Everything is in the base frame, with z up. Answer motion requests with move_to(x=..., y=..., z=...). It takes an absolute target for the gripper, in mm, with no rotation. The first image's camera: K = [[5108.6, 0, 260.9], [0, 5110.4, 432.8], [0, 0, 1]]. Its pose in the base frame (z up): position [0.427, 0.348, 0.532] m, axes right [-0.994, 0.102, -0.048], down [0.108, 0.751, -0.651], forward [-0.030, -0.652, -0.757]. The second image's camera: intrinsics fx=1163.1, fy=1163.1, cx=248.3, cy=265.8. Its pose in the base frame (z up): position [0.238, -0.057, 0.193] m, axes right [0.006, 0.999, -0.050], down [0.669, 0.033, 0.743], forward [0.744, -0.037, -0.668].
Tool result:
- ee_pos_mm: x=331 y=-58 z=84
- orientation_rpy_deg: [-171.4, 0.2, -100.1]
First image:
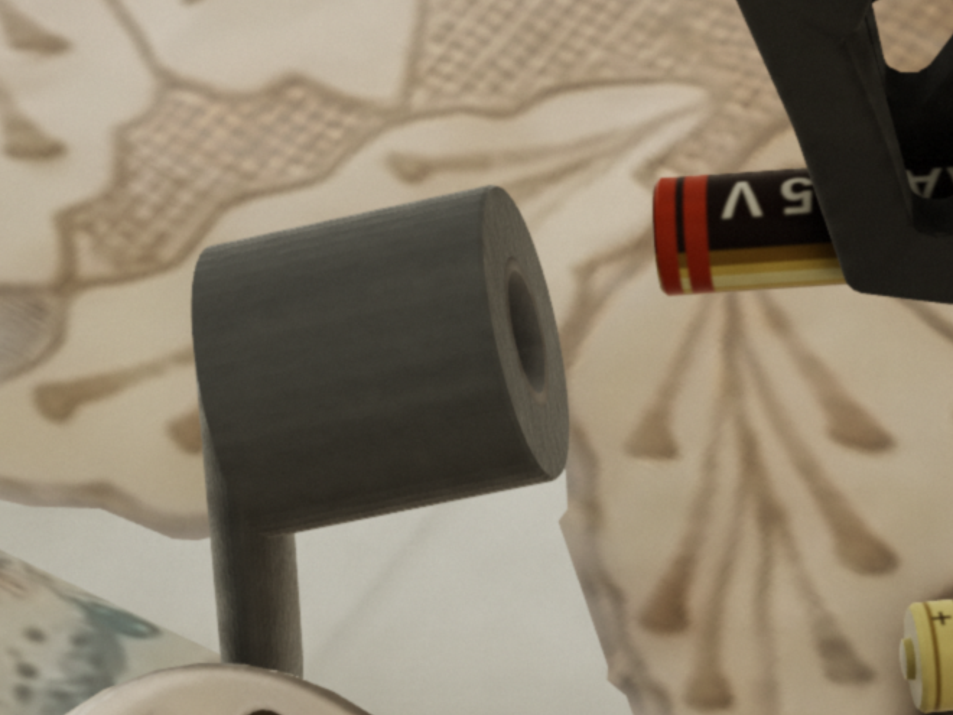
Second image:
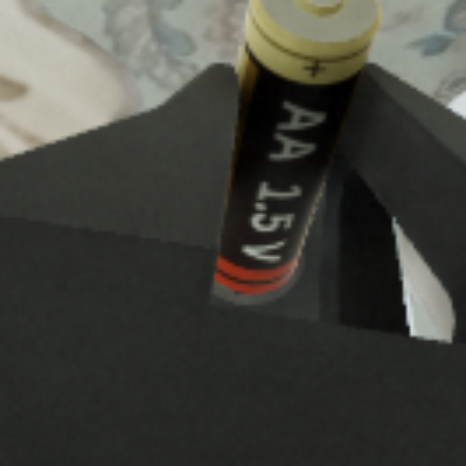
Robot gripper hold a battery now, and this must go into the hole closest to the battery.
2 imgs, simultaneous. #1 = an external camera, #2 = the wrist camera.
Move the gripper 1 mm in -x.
move_to(x=330, y=-58, z=84)

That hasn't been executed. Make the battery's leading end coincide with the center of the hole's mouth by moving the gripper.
move_to(x=347, y=-59, z=69)

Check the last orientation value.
[-171.4, 0.2, -100.1]
